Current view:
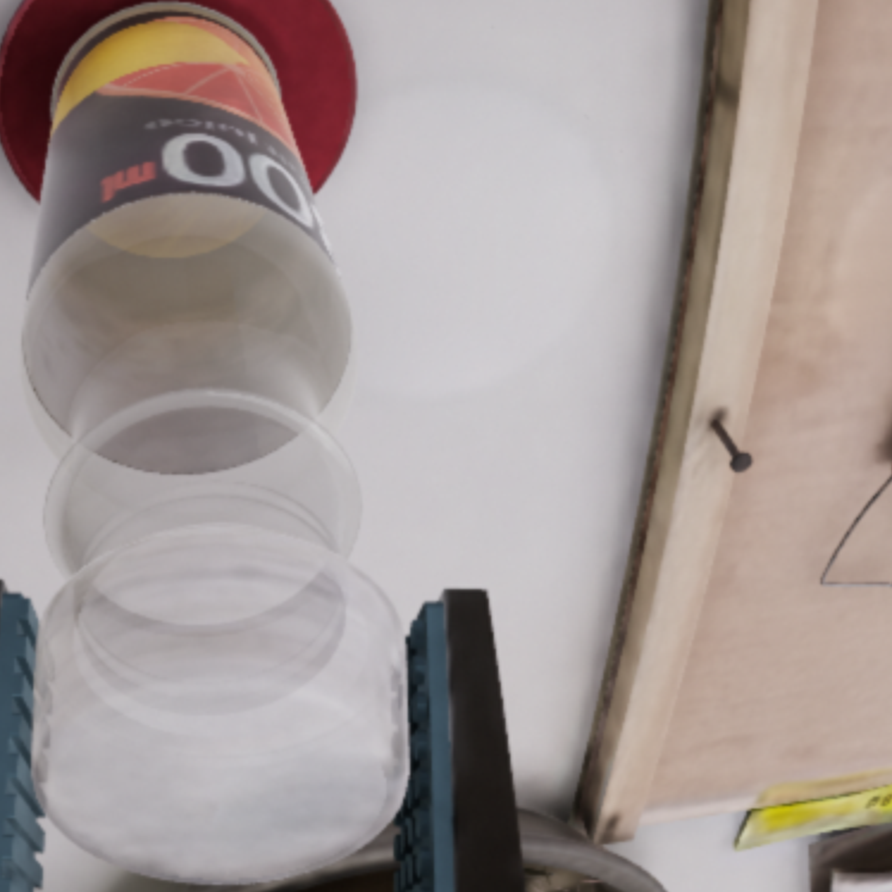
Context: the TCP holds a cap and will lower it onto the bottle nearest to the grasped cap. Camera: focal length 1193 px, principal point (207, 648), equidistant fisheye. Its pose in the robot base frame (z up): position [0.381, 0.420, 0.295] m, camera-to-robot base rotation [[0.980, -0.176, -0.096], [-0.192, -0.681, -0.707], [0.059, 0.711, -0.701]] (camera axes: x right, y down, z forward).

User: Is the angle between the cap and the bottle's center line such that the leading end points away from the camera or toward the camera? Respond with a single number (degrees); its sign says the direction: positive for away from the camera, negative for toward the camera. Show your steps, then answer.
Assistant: Leading end at (220, 651)
20 mm back along its center line: (220, 797)
If it were straight, that would be at (233, 788)
The difference has a component of 8.5 px away from the camera
At about 5.83 px/mm, that's 8.5 / 5.83 = 1.5 mm
Its back end leans asin(1.5 / 20) = 4° that way, so its leading end points toward the camera
Final answer: -4
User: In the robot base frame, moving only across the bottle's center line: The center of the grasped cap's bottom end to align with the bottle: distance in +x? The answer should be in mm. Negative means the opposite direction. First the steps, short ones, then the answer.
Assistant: Move right ≈ -0.7 mm, along [0.99, -0.12, 0.00]
Move away from the camera ≈ 1.6 mm, along [-0.12, -0.99, 0.00]
x: -0.7 × 0.99 + 1.6 × -0.12 = -0.9 mm
Final answer: -0.9
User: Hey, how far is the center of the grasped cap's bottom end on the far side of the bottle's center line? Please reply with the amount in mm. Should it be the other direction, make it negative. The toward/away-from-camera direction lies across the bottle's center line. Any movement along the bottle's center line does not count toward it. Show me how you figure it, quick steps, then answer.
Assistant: Leading end at (220, 651), bottle at (211, 608)
Gap along the axis ≈ 8.8 mm
Pushed straight on, it lands at (215, 599)
Its miss has a component of 9.4 px toward the camera
Scale that way ≈ 6.02 px/mm
Offset = 9.4 / 6.02 = 1.6 mm
Final answer: -1.6
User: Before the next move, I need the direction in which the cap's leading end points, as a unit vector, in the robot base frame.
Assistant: [0.08, 0.06, -0.99]
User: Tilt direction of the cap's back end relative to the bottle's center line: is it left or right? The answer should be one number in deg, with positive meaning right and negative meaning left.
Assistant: -4
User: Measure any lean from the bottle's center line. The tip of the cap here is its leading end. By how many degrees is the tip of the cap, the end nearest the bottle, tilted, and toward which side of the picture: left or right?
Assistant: 4° to the right
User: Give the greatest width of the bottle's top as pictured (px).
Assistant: 274 px
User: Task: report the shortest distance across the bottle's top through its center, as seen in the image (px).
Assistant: 197 px
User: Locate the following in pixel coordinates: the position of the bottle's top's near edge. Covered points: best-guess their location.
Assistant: (200, 499)
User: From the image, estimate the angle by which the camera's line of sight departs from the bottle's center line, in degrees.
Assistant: 44°
